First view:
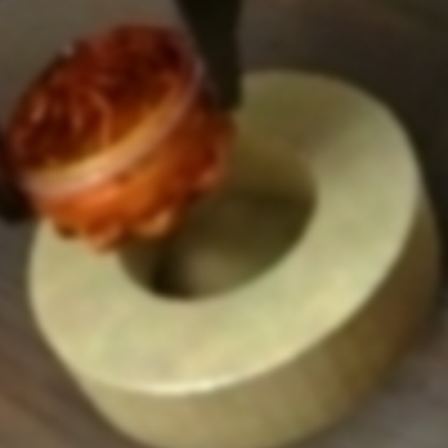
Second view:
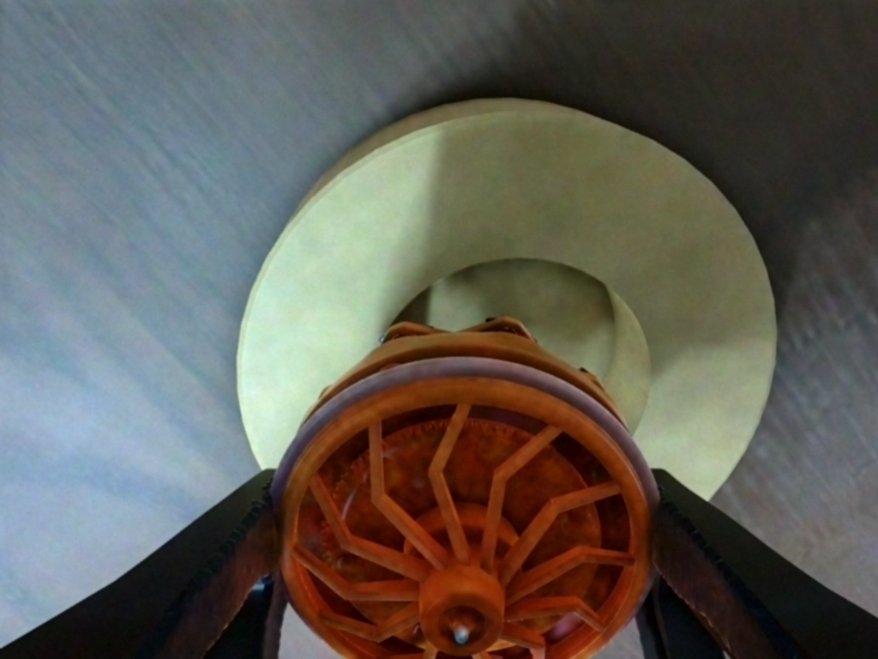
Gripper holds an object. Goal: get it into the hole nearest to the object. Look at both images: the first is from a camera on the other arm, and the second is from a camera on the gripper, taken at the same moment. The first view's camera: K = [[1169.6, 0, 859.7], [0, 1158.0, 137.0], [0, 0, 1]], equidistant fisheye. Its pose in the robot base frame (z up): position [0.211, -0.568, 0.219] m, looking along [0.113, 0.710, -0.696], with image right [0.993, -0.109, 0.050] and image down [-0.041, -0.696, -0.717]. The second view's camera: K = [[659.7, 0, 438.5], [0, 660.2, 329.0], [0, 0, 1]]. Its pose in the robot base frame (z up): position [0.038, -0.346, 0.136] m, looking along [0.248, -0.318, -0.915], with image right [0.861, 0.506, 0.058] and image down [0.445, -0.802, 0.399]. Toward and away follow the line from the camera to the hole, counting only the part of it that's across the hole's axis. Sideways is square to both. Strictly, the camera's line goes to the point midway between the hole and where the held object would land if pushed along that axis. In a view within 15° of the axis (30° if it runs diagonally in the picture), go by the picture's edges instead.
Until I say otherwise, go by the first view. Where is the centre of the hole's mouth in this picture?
[214, 212]
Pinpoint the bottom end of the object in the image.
[143, 171]
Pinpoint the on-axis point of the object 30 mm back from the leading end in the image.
[83, 73]
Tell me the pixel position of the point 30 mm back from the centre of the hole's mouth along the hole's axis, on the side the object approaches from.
[172, 121]
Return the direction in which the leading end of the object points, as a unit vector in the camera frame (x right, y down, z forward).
[0.06, 0.71, 0.70]
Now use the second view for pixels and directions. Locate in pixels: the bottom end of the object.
[462, 457]
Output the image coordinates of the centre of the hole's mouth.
[511, 393]
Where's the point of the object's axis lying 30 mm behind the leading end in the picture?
[461, 589]
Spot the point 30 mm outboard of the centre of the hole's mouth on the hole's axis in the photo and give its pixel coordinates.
[543, 492]
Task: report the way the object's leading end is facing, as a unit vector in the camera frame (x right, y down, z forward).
[0.04, -0.34, 0.94]
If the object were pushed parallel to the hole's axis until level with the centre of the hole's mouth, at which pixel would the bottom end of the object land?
[453, 395]
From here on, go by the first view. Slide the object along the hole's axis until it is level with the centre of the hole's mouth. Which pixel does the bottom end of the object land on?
[174, 231]
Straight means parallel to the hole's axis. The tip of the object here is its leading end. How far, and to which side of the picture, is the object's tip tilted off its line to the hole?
5.1° to the right
